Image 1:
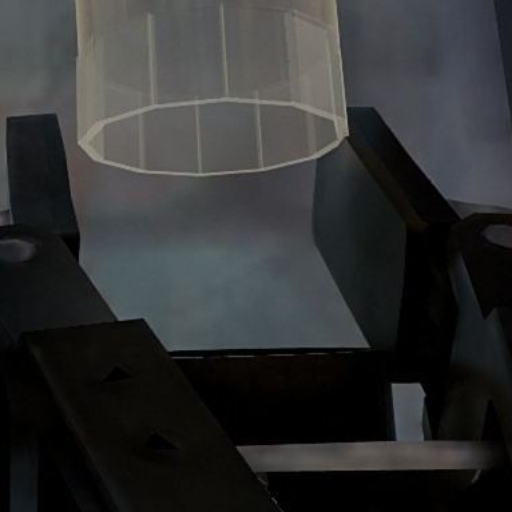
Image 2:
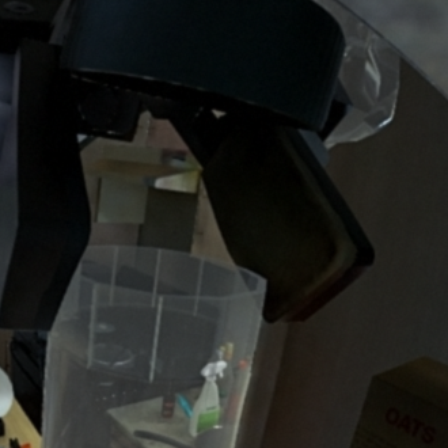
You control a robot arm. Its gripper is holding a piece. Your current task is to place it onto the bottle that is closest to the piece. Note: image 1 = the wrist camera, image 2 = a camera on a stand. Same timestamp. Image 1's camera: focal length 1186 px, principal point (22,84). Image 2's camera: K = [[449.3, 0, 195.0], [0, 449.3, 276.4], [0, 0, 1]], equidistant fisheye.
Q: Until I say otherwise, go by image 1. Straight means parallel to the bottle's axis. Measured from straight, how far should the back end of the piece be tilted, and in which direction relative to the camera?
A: 8°, toward the camera

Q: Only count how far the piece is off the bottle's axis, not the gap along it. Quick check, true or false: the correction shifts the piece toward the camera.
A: True

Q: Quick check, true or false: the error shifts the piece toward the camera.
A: False

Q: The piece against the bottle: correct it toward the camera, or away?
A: toward the camera
